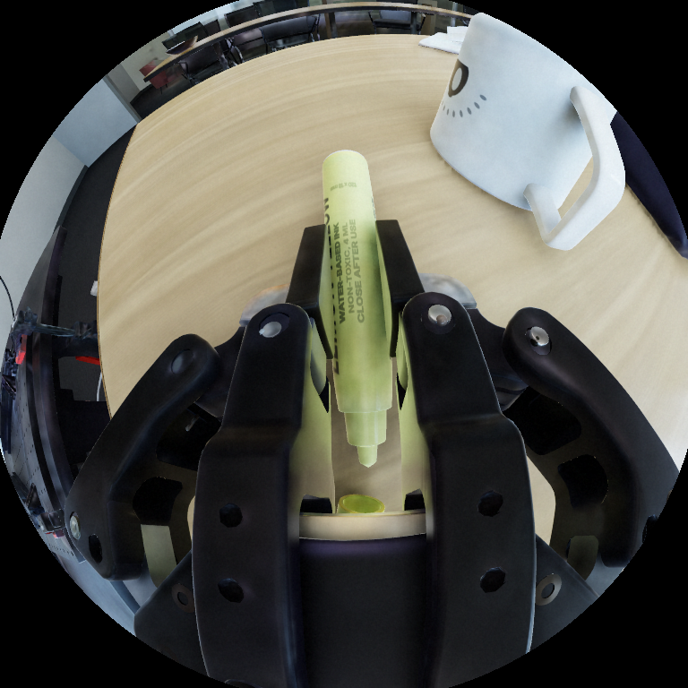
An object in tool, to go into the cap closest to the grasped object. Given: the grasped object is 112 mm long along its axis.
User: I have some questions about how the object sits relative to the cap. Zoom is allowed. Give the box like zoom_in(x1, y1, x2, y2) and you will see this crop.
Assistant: zoom_in(270, 340, 500, 570)
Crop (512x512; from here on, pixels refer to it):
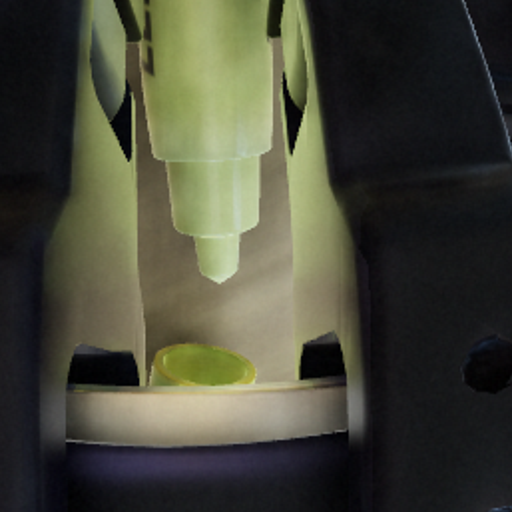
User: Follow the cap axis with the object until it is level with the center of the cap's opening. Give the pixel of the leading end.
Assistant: (202, 374)
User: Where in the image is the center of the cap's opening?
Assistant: (205, 364)
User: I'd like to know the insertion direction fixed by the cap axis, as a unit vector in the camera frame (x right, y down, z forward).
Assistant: [-0.14, 0.98, -0.15]
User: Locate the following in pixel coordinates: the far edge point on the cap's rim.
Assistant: (208, 347)
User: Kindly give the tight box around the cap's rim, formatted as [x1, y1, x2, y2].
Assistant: [163, 346, 247, 385]
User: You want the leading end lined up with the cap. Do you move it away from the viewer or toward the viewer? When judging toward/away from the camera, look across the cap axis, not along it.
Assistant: away
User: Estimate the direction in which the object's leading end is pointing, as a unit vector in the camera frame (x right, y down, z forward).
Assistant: [0.07, 0.99, -0.11]
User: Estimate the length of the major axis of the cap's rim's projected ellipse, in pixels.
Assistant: 84
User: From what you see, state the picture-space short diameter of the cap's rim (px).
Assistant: 37
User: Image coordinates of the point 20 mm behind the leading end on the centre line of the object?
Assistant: (211, 145)
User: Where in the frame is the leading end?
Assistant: (219, 283)
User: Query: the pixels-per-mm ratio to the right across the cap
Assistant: 6.6
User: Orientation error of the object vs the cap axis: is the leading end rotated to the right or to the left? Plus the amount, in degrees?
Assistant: 11.5° right
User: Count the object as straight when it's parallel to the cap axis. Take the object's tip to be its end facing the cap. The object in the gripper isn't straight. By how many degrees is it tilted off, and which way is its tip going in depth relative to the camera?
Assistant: 4.4°, tip away from the camera
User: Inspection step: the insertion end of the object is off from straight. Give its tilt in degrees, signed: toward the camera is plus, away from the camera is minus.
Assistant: -4.4°
